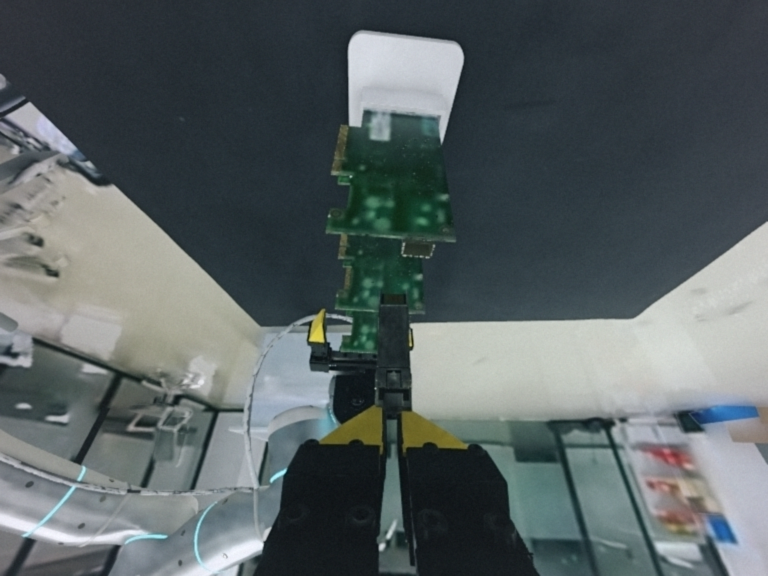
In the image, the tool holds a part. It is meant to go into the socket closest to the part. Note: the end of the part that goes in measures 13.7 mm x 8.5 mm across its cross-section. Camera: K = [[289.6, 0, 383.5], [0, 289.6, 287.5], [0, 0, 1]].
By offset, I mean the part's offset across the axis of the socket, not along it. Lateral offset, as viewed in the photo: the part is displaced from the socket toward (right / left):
Left

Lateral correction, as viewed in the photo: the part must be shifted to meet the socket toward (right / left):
Right

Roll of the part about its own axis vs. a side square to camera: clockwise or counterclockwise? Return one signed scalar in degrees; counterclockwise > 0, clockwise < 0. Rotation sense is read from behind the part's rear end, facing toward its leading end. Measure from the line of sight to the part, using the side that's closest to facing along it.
0.8

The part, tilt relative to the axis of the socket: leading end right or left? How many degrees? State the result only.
left, 0.5°

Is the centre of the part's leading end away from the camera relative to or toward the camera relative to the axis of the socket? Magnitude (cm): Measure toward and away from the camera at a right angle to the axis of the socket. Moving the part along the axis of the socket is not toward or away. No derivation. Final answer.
away, 0.78 cm

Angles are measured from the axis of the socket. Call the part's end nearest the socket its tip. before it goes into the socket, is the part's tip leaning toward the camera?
no

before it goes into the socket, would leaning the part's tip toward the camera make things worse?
no

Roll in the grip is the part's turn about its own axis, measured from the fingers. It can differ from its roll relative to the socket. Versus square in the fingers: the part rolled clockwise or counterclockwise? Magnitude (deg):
counterclockwise, 2.8°

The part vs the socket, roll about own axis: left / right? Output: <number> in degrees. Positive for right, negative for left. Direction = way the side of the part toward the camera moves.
-6.8

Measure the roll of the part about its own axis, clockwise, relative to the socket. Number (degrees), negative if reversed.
-6.8

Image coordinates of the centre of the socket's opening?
[417, 249]

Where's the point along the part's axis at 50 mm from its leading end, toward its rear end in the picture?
[393, 397]

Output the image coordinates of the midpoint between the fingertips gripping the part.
[391, 438]

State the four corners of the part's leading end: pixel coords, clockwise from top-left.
[379, 287], [408, 286], [407, 297], [380, 297]

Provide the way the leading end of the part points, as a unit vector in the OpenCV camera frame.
[0.02, -0.79, 0.61]

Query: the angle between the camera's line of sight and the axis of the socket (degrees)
49.1°

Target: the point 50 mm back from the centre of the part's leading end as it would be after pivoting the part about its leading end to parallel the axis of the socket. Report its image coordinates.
[393, 400]

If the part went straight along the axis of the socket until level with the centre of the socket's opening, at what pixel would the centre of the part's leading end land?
[394, 260]
